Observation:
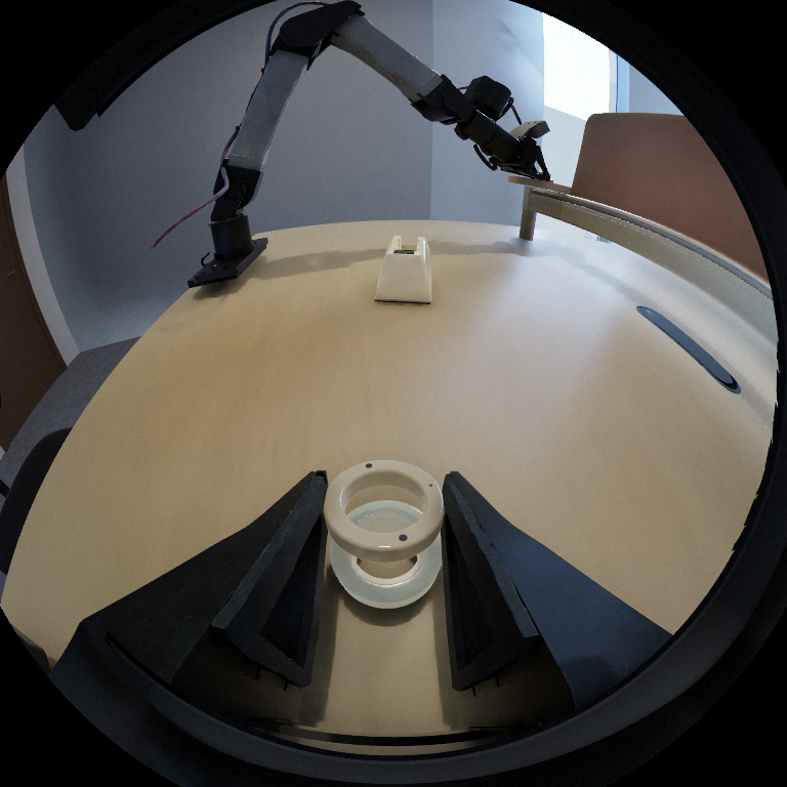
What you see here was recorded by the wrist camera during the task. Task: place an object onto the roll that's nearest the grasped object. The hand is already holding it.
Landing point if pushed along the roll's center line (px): (385, 537)
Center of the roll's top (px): (386, 547)
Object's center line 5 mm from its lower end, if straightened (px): (383, 507)
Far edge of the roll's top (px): (383, 499)
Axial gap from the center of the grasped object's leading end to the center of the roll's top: 0.0207 m
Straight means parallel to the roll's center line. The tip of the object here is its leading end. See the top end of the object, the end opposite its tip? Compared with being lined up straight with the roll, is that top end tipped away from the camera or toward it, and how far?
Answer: Away from the camera, 12 degrees.
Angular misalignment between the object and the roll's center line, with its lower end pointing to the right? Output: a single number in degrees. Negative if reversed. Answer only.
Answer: -1
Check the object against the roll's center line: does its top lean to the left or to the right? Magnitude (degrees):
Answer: Right, 1 deg
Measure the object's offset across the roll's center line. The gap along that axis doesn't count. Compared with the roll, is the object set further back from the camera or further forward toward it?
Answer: Further back
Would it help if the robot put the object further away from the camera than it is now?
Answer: No
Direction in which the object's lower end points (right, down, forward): [-0.01, 0.88, 0.48]
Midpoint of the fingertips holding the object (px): (384, 487)
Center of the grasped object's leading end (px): (384, 514)
